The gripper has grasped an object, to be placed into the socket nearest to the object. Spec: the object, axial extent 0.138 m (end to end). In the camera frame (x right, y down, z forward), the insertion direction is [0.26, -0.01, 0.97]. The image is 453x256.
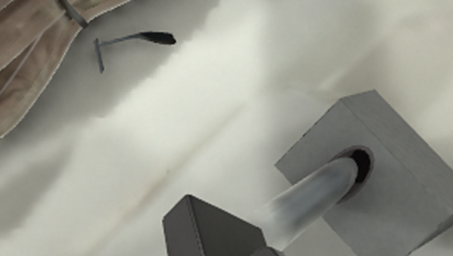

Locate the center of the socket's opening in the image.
(345, 175)
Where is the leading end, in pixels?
(334, 181)
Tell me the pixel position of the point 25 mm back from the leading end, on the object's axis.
(314, 196)
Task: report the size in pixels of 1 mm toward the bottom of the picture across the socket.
3.0
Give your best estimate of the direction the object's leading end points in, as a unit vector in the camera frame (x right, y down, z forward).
[0.25, -0.02, 0.97]
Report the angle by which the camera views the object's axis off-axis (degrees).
17
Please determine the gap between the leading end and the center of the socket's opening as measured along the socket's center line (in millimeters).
3.3
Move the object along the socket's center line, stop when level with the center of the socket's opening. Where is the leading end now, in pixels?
(336, 179)
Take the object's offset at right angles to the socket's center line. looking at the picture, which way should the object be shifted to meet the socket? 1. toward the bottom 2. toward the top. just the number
2
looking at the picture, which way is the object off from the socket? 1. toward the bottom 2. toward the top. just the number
1
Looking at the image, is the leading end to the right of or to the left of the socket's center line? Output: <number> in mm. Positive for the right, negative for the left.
-2.9
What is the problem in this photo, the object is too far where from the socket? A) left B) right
A
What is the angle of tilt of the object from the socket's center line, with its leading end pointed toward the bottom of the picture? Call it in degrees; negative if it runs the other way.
-1
